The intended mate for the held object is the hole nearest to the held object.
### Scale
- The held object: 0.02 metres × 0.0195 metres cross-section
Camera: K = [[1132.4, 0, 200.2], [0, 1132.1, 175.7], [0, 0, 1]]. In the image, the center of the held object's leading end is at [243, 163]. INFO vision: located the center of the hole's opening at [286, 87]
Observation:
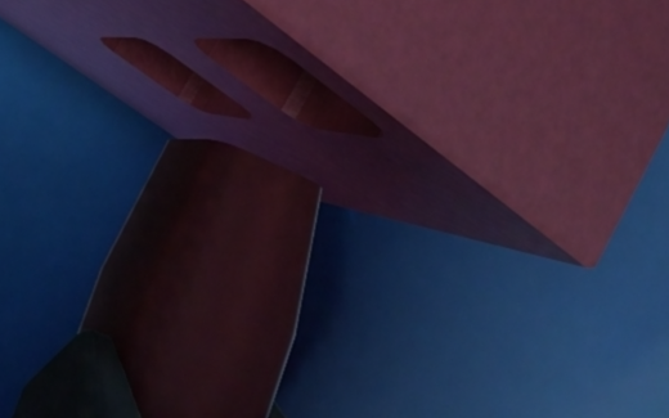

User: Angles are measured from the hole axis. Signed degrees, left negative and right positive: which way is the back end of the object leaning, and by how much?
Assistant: +11°
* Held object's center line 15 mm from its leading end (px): [202, 282]
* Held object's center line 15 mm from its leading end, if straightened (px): [181, 272]
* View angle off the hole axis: 76°
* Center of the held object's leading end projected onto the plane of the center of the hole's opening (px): [289, 83]
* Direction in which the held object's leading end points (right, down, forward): [0.33, -0.93, 0.14]
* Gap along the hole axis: 11.3 mm
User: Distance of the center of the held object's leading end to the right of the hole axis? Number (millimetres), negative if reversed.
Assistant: 0.1
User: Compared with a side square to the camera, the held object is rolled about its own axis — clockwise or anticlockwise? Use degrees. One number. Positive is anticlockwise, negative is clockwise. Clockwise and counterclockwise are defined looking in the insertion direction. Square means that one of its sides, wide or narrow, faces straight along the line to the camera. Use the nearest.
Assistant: -29
